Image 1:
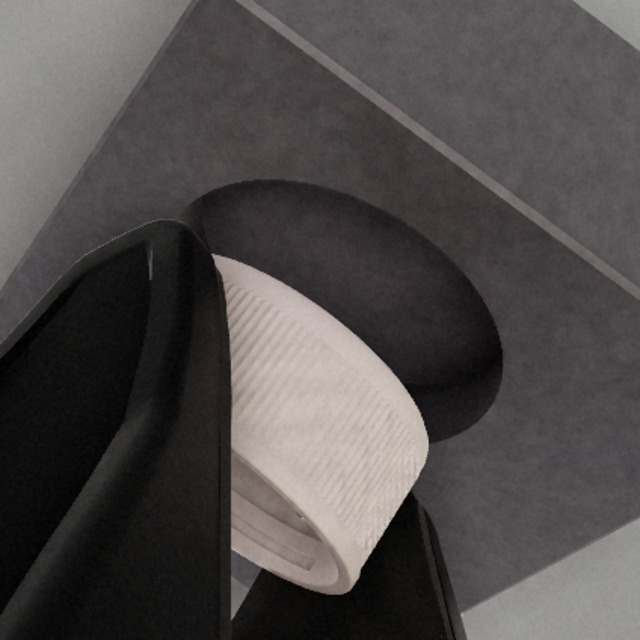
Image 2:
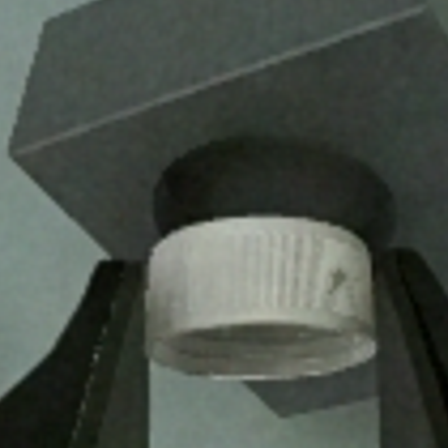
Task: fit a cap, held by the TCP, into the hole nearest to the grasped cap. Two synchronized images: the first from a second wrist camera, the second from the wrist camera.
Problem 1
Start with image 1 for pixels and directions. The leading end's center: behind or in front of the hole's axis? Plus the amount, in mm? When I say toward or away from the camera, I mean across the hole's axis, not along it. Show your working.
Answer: Image 1: leading end at x=295, y=355, hole at x=326, y=321
Image 2: leading end at x=259, y=251, hole at x=274, y=218
Let g be the gap along the axis, d the offset away from image 1's camera, and s the offset to the right in image 1
s ≈ -1.0 mm
In image 1 it looks 4.0 mm out along the axis: 0.79 g + 0.62 d = 4.0
In image 2 it looks -1.6 mm across the axis (right is positive): 0.69 d + 0.72 s = -1.6
Solving: g = 6.1 mm, d = -1.3 mm
=> 1.3 mm in front
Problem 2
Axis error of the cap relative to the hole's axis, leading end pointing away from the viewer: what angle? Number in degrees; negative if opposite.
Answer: -17
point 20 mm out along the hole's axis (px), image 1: x=236, y=491
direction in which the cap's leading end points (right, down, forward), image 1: [0.56, -0.69, 0.46]
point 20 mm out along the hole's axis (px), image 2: x=262, y=341
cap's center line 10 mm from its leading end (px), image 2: x=260, y=323
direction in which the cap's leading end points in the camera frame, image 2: [-0.02, -0.92, 0.40]
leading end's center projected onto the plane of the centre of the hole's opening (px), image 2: x=262, y=216
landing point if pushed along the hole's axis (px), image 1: x=320, y=309
